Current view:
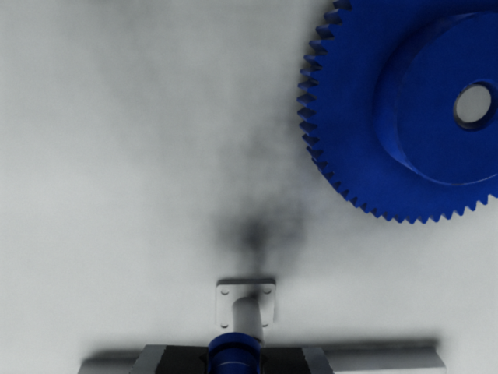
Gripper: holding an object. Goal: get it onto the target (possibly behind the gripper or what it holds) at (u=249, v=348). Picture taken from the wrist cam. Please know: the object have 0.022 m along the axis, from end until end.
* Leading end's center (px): (234, 353)
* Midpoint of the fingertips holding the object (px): (233, 372)
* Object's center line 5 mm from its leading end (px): (233, 369)
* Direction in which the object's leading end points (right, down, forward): [-0.01, -0.35, 0.94]
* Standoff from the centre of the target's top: 1.4 mm
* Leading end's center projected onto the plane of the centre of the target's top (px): (234, 349)
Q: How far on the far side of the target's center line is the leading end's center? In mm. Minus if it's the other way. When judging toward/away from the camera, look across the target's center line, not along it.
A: -0.3
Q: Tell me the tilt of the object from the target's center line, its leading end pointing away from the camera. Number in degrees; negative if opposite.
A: 2
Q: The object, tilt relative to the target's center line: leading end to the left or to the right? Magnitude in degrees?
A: Right, 4°
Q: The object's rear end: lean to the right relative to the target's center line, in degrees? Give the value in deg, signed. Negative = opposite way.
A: -4
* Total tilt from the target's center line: 4°
